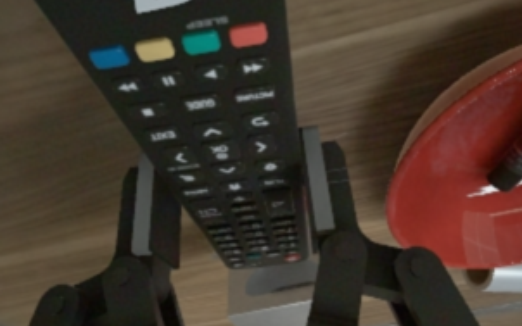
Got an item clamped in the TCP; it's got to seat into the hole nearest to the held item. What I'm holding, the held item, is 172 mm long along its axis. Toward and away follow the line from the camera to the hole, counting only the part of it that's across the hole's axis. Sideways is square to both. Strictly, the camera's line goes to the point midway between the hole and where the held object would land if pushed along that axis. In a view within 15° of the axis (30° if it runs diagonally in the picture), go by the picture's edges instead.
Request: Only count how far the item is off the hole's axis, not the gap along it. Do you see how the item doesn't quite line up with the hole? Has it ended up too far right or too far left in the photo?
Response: It's ended up too far left.

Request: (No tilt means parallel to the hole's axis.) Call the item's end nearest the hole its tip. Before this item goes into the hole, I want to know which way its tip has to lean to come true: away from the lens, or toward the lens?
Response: Toward the lens

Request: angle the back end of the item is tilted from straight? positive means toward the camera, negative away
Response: +15°

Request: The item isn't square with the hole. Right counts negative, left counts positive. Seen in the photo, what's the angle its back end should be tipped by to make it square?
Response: 4°

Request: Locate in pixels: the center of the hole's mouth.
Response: (282, 275)

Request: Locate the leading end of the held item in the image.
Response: (268, 256)

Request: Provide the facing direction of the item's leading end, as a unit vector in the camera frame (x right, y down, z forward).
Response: [0.13, 0.50, 0.86]

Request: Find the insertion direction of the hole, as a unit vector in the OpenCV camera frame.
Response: [0.30, 0.63, 0.71]

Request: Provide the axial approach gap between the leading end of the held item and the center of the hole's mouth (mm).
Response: 21.7 mm

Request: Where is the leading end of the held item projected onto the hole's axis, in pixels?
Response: (271, 255)

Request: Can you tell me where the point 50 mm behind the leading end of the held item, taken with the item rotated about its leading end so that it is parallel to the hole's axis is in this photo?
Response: (234, 196)

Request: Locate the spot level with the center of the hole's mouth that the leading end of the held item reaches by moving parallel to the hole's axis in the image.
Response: (279, 276)
